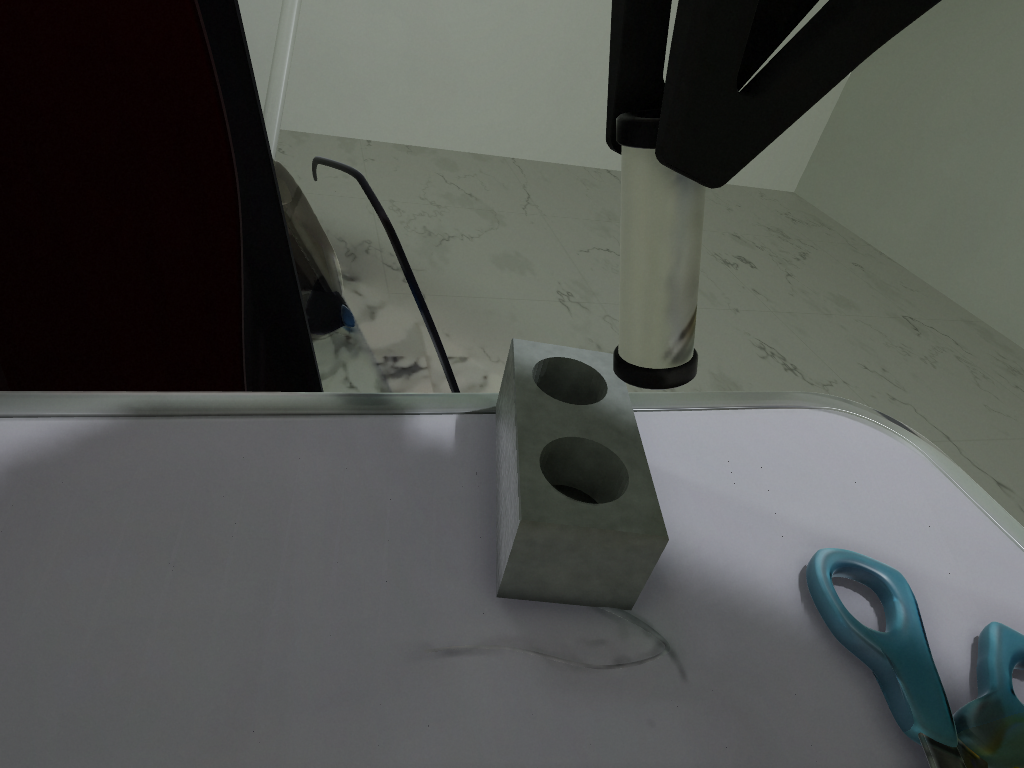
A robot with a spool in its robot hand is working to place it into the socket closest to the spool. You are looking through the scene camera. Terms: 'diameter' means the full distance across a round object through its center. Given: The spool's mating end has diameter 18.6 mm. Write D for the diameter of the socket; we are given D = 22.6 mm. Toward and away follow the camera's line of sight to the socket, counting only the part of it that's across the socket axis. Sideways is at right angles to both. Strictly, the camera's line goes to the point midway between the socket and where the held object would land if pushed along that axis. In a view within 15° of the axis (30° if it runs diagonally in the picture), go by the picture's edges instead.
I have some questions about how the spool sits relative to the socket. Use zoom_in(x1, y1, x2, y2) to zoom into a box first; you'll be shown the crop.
zoom_in(390, 70, 880, 560)
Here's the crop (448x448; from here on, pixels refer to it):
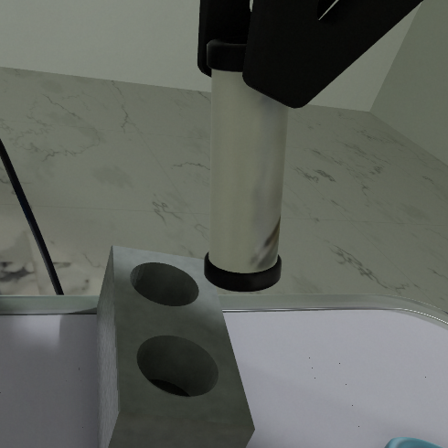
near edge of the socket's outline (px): (165, 391)

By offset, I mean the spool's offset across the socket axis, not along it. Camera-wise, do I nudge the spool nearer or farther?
nearer
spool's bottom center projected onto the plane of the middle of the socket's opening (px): (208, 354)

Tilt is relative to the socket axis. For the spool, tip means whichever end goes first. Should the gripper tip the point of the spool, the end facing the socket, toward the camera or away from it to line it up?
Away from it

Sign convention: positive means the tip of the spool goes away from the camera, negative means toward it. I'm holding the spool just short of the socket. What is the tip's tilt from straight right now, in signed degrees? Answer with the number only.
-2
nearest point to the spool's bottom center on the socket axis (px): (208, 282)
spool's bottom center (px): (241, 274)
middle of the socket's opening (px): (177, 364)

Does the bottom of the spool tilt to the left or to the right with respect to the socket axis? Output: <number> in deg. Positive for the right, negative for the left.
17

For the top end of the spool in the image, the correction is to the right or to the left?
right
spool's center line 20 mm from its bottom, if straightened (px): (270, 204)
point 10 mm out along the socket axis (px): (187, 336)
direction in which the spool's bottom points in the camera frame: [0.06, 0.87, 0.49]
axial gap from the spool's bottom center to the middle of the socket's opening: 27.7 mm
